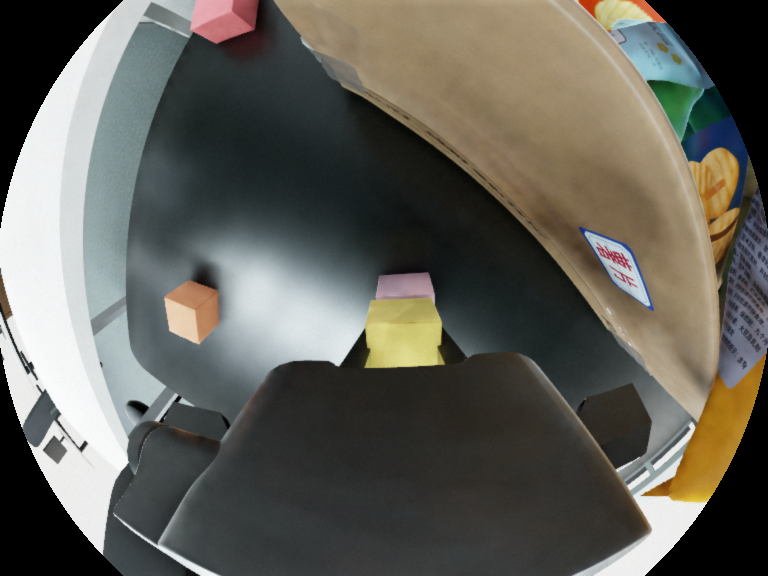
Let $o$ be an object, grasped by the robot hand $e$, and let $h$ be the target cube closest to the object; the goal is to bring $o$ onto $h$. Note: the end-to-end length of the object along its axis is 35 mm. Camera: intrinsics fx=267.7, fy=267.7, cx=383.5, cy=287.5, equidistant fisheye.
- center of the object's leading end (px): (402, 326)
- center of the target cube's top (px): (406, 320)
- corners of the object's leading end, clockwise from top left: (370, 299), (431, 297), (431, 350), (374, 352)
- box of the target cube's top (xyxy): [375, 292, 435, 345]
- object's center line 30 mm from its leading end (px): (403, 350)
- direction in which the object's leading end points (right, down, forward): [0.04, -0.27, 0.96]
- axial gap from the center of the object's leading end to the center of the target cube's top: 5 mm
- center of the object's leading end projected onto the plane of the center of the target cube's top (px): (402, 321)
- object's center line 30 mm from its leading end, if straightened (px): (403, 358)
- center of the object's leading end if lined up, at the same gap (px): (407, 325)
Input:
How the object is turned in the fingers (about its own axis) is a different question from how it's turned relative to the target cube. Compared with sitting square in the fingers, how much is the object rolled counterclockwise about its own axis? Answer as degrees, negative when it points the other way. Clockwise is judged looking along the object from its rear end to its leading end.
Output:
0
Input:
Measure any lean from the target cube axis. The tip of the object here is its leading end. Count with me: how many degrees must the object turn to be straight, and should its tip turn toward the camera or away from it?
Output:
8 degrees, toward the camera.
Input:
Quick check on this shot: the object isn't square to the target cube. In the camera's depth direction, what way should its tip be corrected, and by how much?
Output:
Toward the camera, 8°
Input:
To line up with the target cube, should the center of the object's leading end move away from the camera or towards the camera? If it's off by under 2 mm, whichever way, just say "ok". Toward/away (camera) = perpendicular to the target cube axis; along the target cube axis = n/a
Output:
ok
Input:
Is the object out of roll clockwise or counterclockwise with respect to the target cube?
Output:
clockwise
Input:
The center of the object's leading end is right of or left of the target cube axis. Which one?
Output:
left
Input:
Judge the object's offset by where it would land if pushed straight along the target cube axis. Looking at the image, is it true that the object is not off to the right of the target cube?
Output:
Yes
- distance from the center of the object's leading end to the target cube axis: 3 mm
